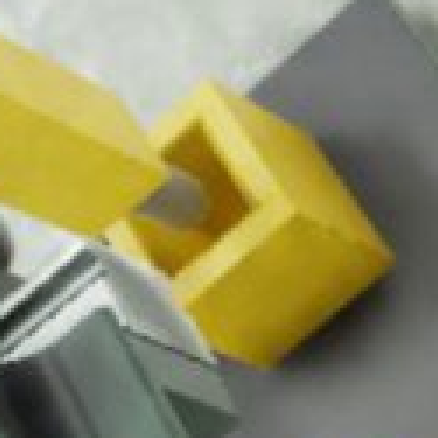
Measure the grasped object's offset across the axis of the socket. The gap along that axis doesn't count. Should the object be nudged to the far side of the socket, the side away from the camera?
Yes
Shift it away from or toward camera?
Away
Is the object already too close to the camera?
Yes
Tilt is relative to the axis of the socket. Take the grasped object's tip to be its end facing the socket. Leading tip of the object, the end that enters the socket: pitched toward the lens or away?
Away
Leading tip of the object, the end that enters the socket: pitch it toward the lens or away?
Toward the lens
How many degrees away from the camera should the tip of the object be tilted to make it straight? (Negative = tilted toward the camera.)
-2.3°
